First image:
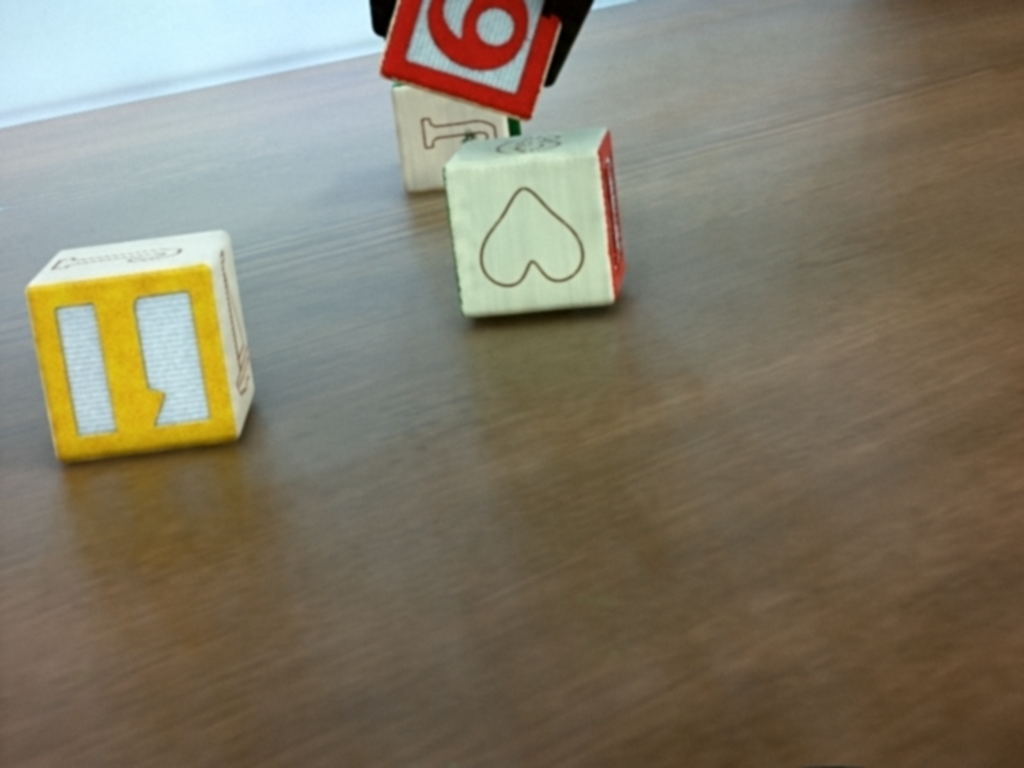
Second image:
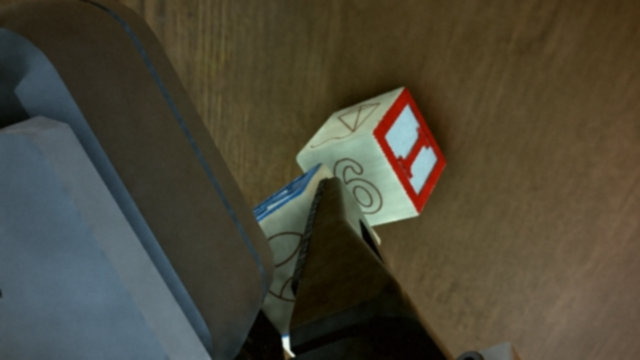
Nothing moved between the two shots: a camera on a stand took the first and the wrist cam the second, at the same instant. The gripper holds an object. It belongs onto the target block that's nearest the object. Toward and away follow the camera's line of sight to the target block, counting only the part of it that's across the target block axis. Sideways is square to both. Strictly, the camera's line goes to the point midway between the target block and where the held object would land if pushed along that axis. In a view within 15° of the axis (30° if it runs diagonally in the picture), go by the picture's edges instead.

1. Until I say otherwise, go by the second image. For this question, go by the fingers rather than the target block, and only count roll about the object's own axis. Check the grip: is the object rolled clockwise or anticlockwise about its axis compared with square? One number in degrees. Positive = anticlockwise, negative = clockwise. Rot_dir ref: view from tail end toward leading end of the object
9.3
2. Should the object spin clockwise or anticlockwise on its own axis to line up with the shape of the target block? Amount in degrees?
clockwise, 9.6°
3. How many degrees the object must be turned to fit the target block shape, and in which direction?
9.6° clockwise
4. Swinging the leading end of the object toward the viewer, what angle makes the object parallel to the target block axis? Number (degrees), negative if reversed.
24.8
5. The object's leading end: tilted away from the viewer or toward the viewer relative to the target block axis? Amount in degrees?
away, 24.8°
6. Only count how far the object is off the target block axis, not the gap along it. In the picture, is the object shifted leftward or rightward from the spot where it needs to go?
It's shifted leftward.
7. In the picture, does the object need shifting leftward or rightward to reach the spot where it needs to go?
It needs shifting rightward.
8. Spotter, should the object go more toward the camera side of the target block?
Yes
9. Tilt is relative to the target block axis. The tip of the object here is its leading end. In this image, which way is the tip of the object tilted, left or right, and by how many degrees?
Left, 3.4 degrees
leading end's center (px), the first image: [451, 99]
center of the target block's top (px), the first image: [527, 144]
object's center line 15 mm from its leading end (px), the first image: [473, 23]
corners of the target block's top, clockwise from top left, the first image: [462, 141], [609, 125], [599, 148], [440, 165]
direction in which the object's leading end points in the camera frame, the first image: [-0.29, 0.95, 0.12]
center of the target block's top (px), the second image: [355, 187]
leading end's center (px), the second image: [313, 226]
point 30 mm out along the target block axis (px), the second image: [311, 250]
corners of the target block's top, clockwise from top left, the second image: [292, 158], [371, 131], [420, 217], [340, 234]
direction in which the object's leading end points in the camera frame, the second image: [0.17, -0.28, 0.95]
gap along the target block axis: 11 mm
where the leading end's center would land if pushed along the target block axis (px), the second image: [327, 206]
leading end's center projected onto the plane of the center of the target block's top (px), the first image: [458, 154]
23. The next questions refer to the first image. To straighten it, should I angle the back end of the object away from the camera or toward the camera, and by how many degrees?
Toward the camera, 6.9 degrees
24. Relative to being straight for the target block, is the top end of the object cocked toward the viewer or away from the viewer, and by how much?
Away from the viewer, 6.9°
